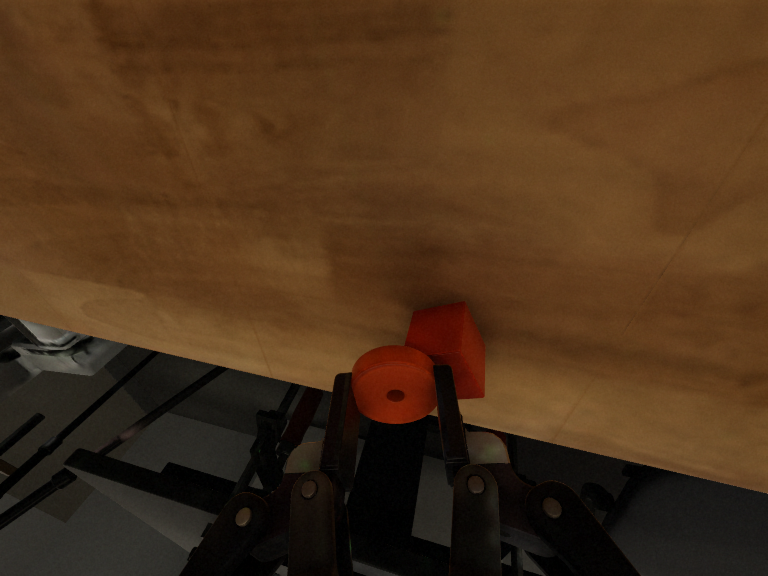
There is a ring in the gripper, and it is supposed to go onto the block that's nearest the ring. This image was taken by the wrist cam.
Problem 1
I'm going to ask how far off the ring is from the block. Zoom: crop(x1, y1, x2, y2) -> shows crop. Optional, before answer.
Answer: crop(220, 140, 540, 460)
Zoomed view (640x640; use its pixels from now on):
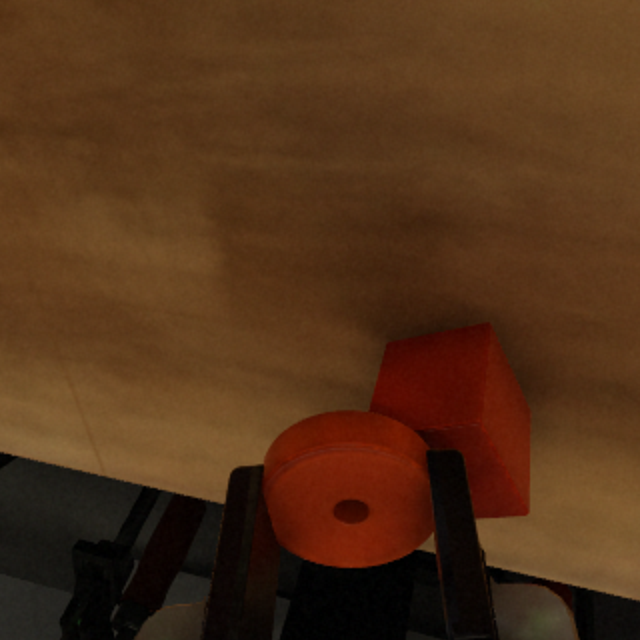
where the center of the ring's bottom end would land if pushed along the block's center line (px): (358, 442)
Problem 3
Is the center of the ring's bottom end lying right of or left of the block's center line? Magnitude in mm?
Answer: left, 20.4 mm
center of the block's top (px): (445, 478)
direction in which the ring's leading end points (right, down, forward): [0.03, -0.52, 0.85]
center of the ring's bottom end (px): (349, 473)
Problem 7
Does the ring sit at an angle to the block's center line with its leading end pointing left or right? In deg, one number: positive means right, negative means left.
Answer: -12
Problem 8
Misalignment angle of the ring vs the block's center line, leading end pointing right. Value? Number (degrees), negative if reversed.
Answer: -12
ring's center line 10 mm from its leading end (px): (349, 511)
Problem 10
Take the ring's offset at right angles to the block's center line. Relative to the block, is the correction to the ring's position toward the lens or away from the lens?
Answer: Away from the lens
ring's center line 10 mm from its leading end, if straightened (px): (337, 514)
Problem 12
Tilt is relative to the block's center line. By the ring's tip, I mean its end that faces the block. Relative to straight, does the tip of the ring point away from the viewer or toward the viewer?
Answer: away
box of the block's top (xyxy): [358, 421, 531, 526]
